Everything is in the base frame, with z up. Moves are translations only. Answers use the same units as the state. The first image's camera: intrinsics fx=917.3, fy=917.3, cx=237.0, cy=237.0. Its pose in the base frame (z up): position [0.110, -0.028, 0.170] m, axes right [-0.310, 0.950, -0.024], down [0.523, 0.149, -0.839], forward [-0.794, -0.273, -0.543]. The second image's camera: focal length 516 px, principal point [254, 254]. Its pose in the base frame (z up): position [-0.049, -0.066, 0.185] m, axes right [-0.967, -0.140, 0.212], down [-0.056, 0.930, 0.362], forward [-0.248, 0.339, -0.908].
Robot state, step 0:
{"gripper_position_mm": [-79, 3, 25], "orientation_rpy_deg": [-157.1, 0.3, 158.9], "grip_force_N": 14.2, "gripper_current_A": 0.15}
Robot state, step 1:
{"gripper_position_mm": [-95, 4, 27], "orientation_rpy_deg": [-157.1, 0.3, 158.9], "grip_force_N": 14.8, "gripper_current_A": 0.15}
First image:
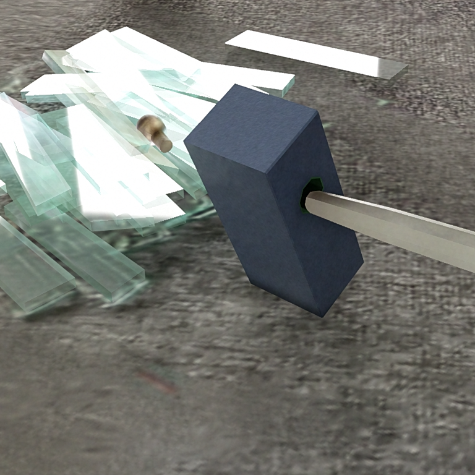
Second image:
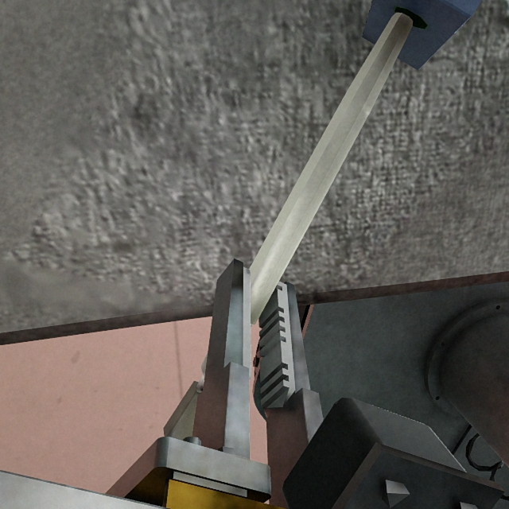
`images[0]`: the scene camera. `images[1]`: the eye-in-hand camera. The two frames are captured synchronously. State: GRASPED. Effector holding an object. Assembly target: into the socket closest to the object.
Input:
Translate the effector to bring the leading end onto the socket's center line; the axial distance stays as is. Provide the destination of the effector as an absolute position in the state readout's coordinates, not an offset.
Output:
[-96, 5, 28]

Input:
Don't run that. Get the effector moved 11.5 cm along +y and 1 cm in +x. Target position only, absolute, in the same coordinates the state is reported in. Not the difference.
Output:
[-85, 119, 27]

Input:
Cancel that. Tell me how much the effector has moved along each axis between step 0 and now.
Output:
[-16, 1, 2]
